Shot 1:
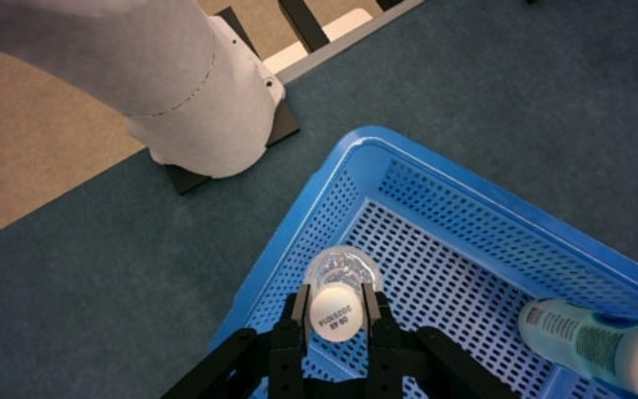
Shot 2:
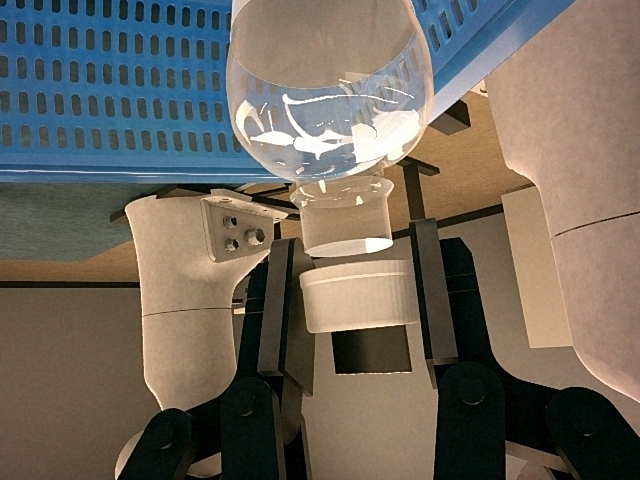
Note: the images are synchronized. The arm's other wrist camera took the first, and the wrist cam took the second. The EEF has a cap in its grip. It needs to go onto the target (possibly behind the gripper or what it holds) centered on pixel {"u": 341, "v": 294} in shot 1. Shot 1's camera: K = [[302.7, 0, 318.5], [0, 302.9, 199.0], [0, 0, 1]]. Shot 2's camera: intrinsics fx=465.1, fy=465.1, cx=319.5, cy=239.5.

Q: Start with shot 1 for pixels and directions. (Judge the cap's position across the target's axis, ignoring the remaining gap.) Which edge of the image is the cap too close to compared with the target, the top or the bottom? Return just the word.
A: bottom
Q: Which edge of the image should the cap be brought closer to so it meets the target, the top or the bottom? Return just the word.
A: top
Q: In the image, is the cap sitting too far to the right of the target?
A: No
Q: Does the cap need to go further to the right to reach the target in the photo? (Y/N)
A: Y
